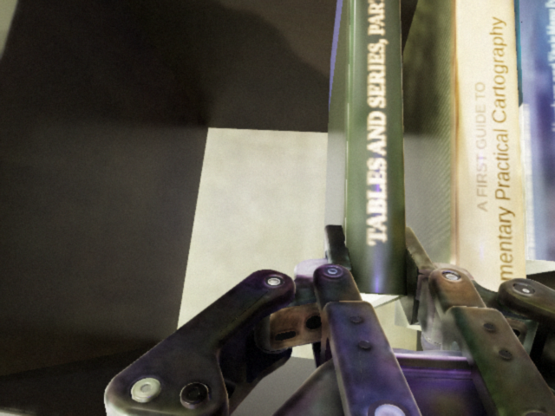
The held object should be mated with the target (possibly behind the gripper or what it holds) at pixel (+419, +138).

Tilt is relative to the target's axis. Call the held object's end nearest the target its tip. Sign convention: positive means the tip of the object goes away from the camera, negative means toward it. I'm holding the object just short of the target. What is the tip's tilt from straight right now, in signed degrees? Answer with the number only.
4

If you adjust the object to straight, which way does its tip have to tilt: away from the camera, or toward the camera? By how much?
Toward the camera, 4 degrees

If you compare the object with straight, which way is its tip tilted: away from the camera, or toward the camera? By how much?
Away from the camera, 4 degrees

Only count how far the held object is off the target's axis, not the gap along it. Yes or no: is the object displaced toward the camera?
Yes

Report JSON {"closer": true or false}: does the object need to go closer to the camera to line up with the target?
{"closer": false}

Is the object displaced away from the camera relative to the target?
No

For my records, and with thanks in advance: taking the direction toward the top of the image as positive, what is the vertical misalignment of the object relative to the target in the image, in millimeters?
+8 mm
